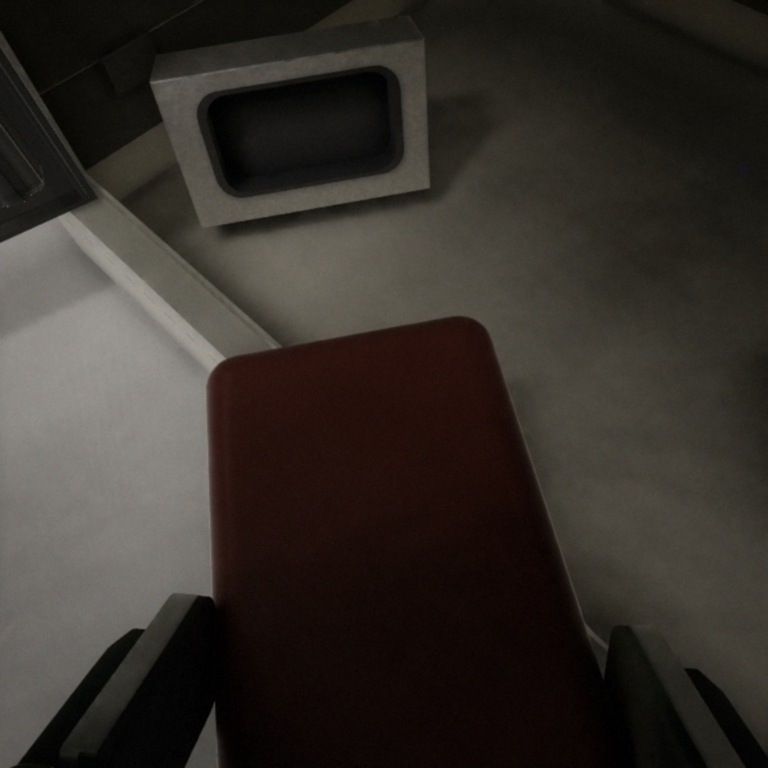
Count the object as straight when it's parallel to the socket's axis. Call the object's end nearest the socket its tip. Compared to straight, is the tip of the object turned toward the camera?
Yes
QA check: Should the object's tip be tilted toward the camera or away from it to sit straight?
The tip should be tilted 12.8° away from the camera.
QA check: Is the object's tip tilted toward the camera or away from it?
The tip is tilted 12.8° toward the camera.
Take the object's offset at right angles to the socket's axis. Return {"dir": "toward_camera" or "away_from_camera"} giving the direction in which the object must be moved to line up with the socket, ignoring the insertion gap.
{"dir": "toward_camera"}
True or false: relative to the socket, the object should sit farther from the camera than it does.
False
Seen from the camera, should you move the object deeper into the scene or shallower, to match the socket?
Shallower
